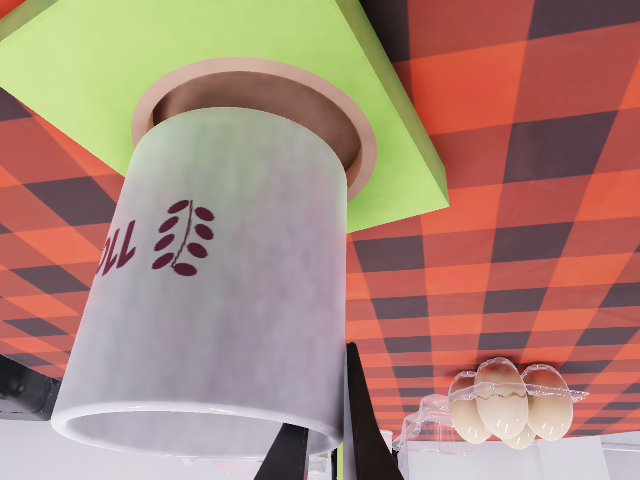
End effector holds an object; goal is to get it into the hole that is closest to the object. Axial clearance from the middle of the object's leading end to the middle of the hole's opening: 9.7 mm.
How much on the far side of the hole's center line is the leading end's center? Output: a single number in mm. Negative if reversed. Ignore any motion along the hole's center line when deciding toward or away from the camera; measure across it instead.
4.2
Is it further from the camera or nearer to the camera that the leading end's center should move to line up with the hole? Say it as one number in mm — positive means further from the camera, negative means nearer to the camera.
-4.2
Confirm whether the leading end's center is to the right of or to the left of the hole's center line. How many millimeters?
left, 3.9 mm
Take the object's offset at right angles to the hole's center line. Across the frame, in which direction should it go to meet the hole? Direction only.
right
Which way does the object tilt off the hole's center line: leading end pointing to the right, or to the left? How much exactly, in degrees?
left, 1 degree
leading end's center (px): [242, 181]
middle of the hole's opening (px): [255, 157]
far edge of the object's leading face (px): [234, 234]
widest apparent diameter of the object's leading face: 210 px
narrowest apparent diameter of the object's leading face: 129 px
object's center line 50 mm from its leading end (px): [226, 295]
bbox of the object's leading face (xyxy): [136, 104, 344, 235]
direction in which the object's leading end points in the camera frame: [0.02, -0.85, 0.53]
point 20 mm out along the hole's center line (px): [249, 197]
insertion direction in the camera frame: [0.04, -0.85, 0.53]
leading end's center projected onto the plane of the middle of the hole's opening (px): [245, 162]
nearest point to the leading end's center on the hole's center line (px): [252, 176]
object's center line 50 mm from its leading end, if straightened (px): [223, 295]
